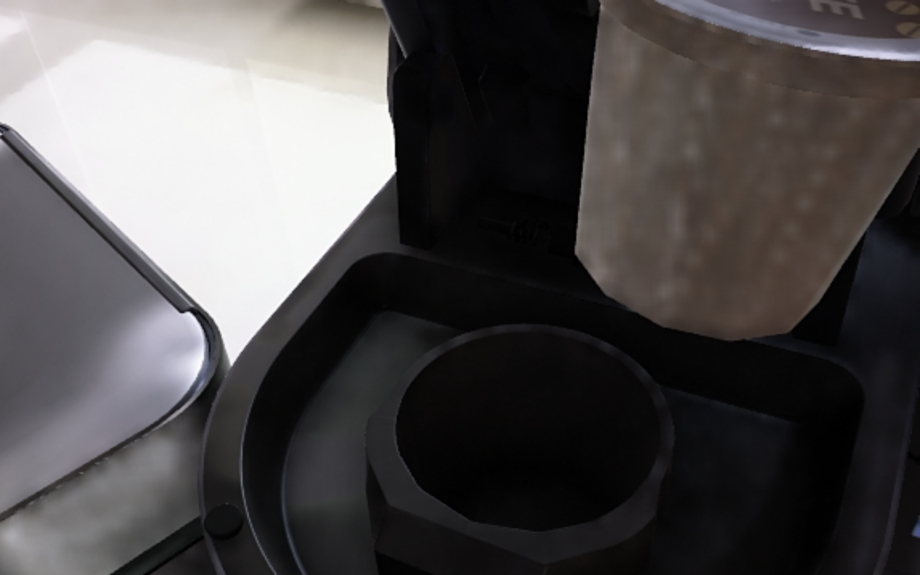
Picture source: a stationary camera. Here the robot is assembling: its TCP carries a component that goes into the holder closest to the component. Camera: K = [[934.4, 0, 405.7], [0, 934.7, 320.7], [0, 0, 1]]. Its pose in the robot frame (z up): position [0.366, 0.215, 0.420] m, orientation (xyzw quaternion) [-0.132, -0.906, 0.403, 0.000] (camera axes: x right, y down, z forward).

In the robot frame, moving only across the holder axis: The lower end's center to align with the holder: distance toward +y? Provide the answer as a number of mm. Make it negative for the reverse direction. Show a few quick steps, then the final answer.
Move to the right ≈ -25.3 mm, along [-0.91, 0.42, 0.00]
Move away from the viewer ≈ -6.1 mm, along [-0.42, -0.91, 0.00]
y: -25.3 × 0.42 + -6.1 × -0.91 = -5.1 mm
So: -5.1
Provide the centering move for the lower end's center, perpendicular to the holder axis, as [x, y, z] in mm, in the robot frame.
[25.5, -5.0, 0.0]
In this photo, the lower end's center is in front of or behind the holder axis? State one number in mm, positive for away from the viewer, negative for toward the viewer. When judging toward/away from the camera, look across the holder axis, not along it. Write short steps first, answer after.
Lower end at (691, 264), holder at (525, 422)
Gap along the axis ≈ 32.4 mm
Pushed straight in, it lands at (673, 407)
Its miss has a component of 26.1 px away from the viewer
Scale that way ≈ 4.28 px/mm
Offset = 26.1 / 4.28 = 6.1 mm
So: 6.1
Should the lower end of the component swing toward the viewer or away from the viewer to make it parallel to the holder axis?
Away
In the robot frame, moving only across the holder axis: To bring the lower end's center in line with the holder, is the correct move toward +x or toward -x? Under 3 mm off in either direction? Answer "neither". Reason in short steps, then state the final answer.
Move to the right ≈ -25.3 mm, along [-0.91, 0.42, 0.00]
Move away from the viewer ≈ -6.1 mm, along [-0.42, -0.91, 0.00]
x: -25.3 × -0.91 + -6.1 × -0.42 = 25.6 mm
So: +x
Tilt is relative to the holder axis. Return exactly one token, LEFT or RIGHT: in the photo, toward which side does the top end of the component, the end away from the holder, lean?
RIGHT
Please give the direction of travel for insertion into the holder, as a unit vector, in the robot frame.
[0.00, 0.00, -1.00]
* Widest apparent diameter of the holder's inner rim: 261 px
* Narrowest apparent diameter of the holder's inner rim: 197 px
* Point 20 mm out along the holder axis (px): (523, 341)
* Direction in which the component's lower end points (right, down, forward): [-0.09, 0.78, 0.62]
